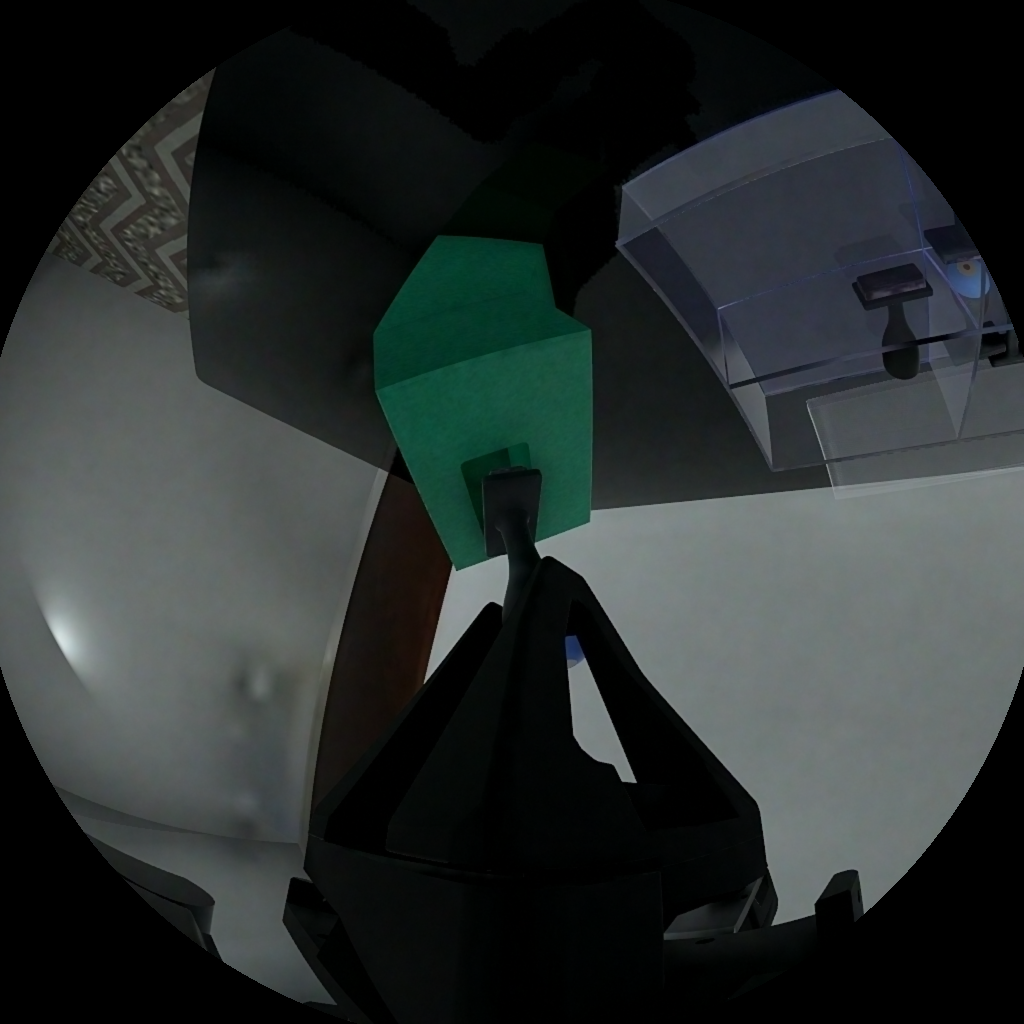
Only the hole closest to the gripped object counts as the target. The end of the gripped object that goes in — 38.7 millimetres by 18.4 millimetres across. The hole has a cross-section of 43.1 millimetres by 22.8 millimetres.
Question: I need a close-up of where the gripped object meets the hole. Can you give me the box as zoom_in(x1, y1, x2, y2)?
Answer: zoom_in(390, 400, 620, 630)
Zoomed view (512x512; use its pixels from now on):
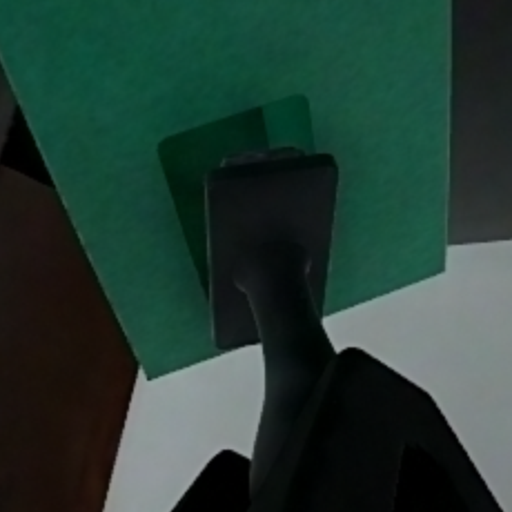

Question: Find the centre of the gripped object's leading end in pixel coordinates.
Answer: (259, 228)

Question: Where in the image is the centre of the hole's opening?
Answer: (254, 218)

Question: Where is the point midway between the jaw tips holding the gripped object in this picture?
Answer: (318, 427)

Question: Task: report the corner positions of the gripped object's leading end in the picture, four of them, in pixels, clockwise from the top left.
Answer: (218, 153), (303, 141), (293, 290), (222, 301)

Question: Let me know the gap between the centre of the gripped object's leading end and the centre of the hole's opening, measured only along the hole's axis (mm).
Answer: 2.3 mm

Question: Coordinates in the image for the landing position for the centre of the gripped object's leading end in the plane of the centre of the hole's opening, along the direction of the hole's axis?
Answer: (255, 219)

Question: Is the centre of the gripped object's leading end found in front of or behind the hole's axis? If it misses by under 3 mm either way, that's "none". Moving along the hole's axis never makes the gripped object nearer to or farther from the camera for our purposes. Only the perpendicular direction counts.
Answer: none

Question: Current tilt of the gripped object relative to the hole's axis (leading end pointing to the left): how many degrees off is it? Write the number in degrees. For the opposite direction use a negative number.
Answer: -5.9

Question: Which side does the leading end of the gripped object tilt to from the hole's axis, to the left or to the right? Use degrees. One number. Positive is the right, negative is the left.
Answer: 5.9

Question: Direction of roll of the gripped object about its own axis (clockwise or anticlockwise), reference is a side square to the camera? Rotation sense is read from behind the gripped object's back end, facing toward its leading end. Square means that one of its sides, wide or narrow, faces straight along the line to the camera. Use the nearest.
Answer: Clockwise

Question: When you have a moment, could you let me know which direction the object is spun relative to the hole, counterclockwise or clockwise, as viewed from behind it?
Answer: Clockwise

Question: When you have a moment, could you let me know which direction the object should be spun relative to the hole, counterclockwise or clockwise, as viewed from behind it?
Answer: Counterclockwise
